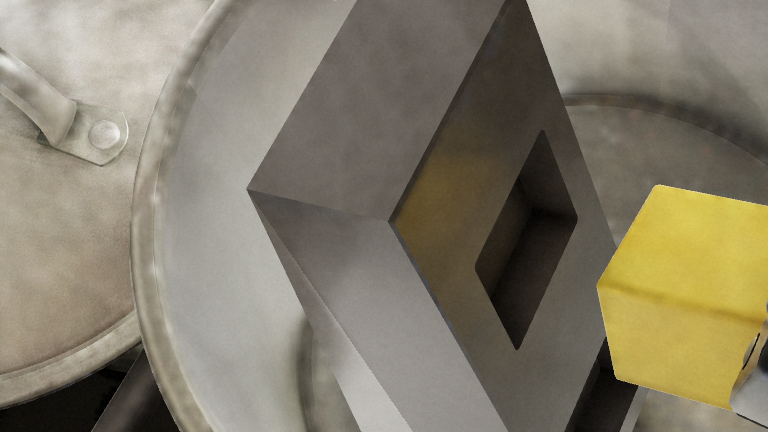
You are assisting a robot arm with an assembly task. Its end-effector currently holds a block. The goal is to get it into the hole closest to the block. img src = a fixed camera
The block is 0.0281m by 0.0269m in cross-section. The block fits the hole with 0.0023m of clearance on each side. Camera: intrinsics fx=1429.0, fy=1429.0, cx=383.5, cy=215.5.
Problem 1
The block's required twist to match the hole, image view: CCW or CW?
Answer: CCW
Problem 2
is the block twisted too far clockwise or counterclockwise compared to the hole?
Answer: clockwise
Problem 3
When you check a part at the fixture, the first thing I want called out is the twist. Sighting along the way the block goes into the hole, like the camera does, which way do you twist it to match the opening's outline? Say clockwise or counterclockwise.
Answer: counterclockwise
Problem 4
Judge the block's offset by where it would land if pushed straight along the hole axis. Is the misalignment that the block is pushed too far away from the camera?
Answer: Yes
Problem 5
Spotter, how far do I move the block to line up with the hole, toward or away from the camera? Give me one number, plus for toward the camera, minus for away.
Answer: +7.0 mm
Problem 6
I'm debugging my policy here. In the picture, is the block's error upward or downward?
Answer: Downward
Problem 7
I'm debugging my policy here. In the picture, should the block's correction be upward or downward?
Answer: Upward
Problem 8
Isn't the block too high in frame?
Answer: No
